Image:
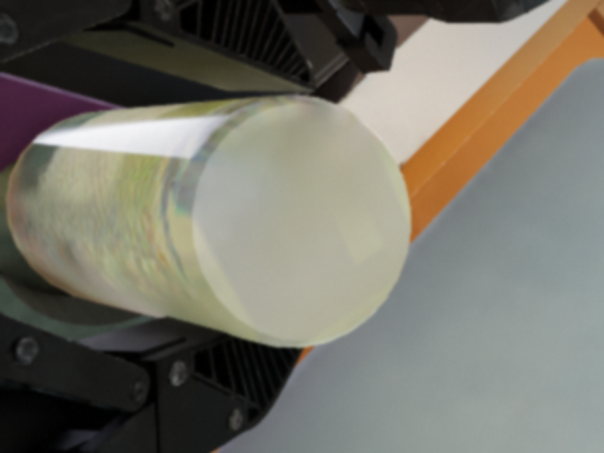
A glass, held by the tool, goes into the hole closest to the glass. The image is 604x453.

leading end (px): (127, 209)
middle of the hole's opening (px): (106, 242)
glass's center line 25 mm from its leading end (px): (151, 211)
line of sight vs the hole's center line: 21 deg
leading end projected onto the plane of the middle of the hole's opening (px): (103, 192)

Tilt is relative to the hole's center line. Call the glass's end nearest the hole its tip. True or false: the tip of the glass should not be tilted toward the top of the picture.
False

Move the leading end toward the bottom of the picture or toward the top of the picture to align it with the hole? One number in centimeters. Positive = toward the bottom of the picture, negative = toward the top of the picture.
1.96

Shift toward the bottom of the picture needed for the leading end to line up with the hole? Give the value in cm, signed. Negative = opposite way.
1.96

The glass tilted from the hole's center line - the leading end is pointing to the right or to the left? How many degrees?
left, 3 deg

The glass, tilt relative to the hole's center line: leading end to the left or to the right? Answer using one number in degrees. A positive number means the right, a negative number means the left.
-3
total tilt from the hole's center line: 11 deg
